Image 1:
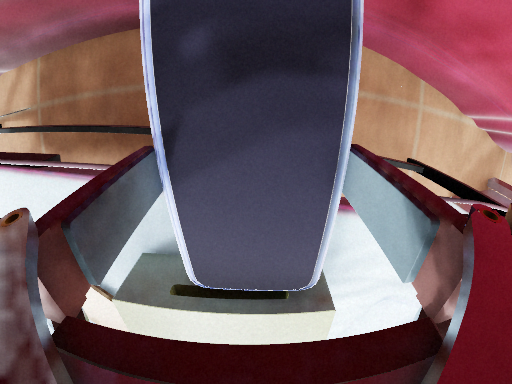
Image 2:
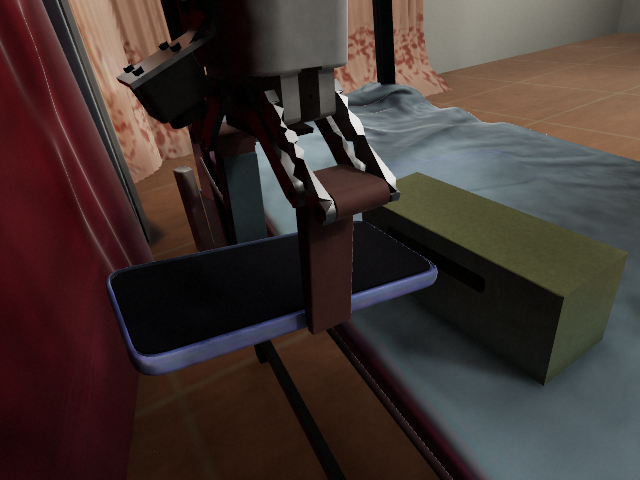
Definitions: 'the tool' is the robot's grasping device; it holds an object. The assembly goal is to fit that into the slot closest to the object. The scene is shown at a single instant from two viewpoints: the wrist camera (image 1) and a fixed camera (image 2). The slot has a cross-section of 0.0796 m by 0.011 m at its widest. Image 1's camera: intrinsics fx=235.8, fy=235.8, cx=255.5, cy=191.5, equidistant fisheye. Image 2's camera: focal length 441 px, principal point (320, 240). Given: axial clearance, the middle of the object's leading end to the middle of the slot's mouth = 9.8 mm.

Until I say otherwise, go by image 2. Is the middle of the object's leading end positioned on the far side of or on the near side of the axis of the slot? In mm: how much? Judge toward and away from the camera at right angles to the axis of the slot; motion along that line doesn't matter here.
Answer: far side, 11 mm
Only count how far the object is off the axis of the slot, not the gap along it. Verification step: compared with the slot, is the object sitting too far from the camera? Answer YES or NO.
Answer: YES
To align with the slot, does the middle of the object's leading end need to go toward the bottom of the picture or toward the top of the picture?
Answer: down
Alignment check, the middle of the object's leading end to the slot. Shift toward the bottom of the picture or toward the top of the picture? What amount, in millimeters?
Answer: down, 14 mm
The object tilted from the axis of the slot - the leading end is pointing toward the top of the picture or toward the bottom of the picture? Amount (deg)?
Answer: down, 8°
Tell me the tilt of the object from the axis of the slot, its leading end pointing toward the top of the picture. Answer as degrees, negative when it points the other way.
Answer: -8
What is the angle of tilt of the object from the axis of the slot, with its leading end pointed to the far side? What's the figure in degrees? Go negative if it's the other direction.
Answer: +6
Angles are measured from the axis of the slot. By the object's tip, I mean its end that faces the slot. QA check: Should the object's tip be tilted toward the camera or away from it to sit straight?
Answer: The tip should be tilted 6° toward the camera.
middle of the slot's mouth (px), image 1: (227, 292)
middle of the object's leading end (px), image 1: (253, 286)
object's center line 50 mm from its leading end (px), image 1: (251, 225)
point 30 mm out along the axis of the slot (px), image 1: (223, 257)
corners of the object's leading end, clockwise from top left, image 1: (202, 278), (305, 280), (306, 291), (200, 288)
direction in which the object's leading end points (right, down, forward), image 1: [0.00, 0.85, 0.53]
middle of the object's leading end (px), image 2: (398, 246)
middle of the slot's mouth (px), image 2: (430, 256)
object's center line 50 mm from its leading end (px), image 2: (331, 264)
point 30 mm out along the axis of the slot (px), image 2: (392, 275)
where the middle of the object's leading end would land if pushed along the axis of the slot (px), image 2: (410, 241)
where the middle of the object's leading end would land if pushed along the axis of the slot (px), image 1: (253, 296)
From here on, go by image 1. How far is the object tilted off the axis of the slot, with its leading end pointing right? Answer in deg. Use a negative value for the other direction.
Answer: 0
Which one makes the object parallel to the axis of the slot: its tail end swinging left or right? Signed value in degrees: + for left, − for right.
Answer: 0
